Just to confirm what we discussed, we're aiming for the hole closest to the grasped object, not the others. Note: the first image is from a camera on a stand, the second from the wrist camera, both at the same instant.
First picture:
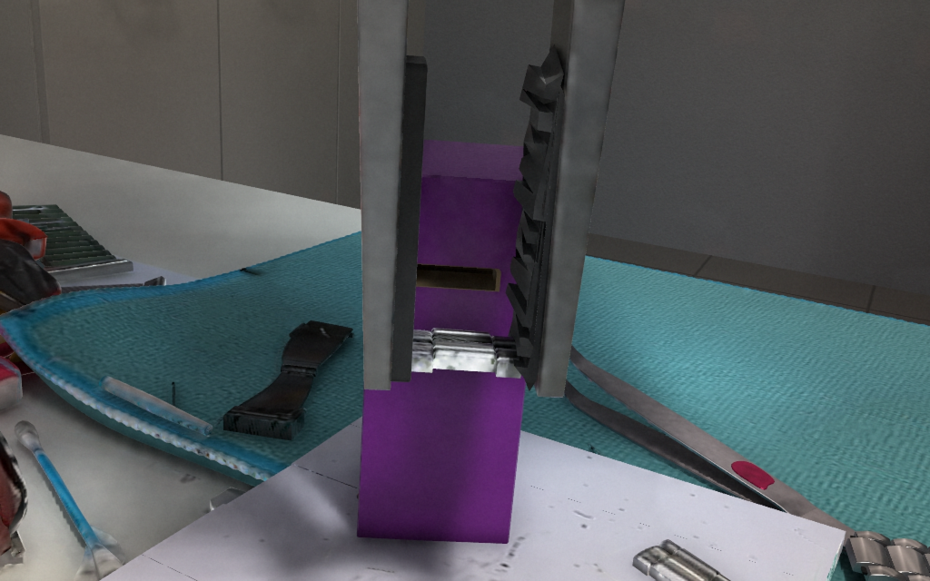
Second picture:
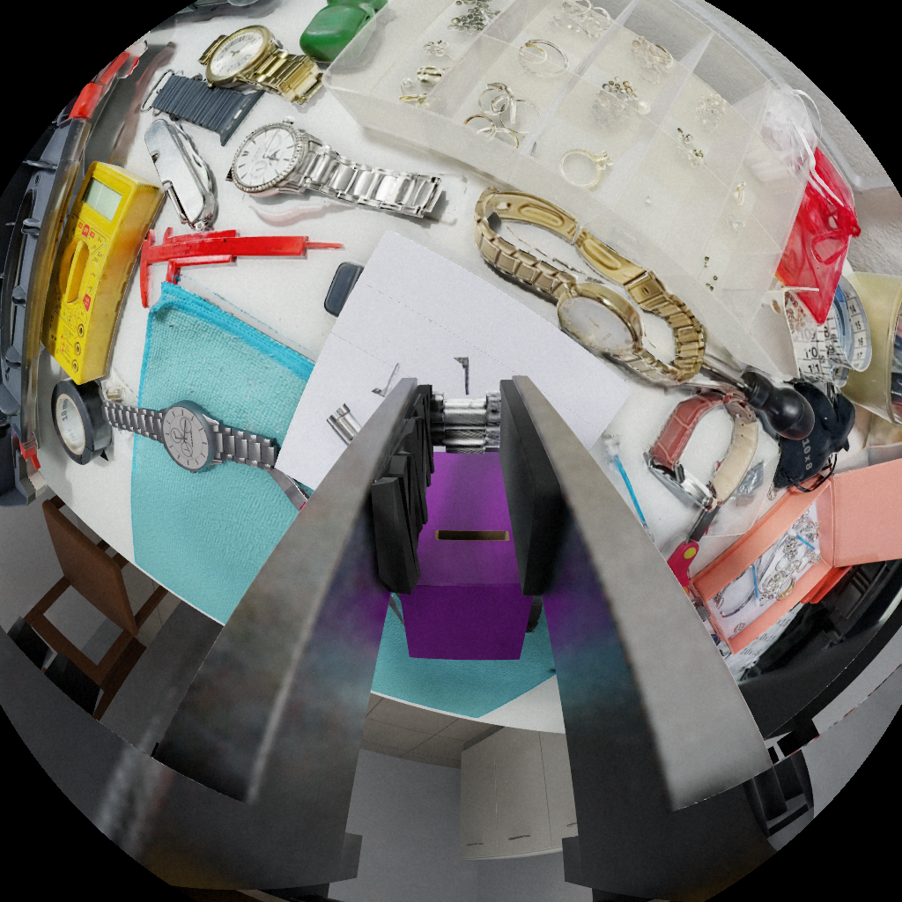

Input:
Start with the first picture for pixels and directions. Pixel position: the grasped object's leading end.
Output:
[459, 335]
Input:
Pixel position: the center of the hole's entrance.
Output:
[446, 276]
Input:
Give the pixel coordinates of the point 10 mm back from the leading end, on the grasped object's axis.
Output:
[462, 354]
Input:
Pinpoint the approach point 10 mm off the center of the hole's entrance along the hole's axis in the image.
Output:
[447, 295]
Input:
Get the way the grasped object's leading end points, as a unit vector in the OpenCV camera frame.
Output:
[-0.05, -0.25, 0.97]
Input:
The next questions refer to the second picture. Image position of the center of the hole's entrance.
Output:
[472, 535]
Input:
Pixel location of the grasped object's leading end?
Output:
[465, 452]
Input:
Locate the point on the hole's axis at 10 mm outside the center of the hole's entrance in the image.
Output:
[473, 504]
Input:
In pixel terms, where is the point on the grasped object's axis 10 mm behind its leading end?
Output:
[465, 415]
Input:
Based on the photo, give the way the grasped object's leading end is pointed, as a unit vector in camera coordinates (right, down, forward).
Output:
[0.03, 0.88, 0.48]
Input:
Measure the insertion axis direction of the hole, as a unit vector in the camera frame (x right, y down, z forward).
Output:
[0.01, 0.92, 0.39]
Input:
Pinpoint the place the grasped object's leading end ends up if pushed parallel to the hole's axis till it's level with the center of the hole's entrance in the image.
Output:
[464, 531]
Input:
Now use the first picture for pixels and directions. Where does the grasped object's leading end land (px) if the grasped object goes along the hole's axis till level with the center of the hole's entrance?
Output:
[457, 287]
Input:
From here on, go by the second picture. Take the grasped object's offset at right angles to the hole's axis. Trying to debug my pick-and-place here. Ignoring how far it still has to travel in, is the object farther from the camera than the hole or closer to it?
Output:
Farther
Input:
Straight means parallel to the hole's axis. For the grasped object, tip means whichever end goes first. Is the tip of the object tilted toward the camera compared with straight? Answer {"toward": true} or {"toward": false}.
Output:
{"toward": false}
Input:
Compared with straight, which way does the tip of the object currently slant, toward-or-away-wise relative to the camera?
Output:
Away from the camera
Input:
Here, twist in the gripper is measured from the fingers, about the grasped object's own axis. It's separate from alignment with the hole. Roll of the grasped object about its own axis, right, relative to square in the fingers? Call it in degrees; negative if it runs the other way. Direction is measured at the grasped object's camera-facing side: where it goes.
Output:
-1
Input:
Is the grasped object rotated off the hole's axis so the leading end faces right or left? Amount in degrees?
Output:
1 degree right
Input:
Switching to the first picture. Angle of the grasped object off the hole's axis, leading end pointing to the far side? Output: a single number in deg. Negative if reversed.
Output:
6
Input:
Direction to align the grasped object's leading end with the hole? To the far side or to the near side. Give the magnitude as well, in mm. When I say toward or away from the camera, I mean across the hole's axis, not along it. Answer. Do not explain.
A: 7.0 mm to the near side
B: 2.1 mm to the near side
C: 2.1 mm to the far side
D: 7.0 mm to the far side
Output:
B
